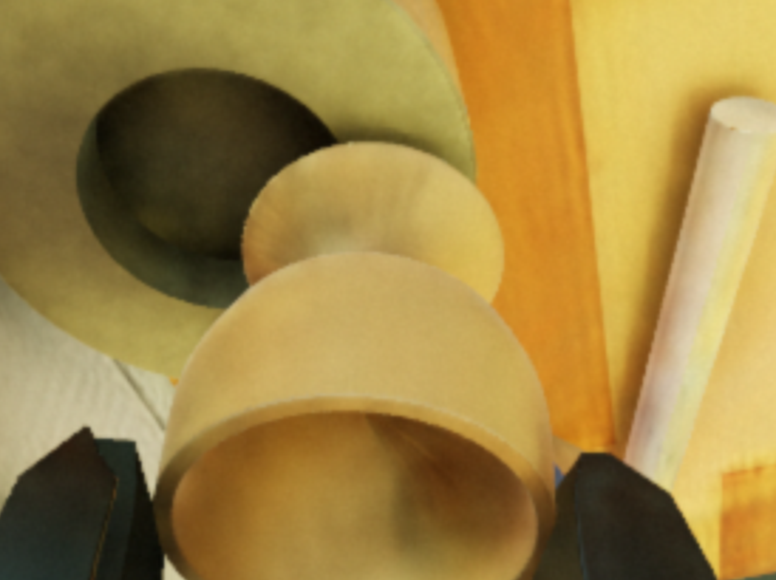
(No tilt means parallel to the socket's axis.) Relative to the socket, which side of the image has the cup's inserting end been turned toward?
Right
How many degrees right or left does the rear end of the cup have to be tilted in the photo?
4° right.
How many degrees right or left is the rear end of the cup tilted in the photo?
4° left.
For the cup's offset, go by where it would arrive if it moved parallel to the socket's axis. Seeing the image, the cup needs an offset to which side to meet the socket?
The left
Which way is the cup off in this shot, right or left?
It's off to the right.
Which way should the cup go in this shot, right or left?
It should go left.
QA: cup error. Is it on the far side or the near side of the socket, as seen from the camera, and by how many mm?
Far side, 5.7 mm
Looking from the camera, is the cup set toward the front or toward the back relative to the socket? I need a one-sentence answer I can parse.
It is set toward the back.
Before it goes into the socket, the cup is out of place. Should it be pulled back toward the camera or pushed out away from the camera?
Pulled back
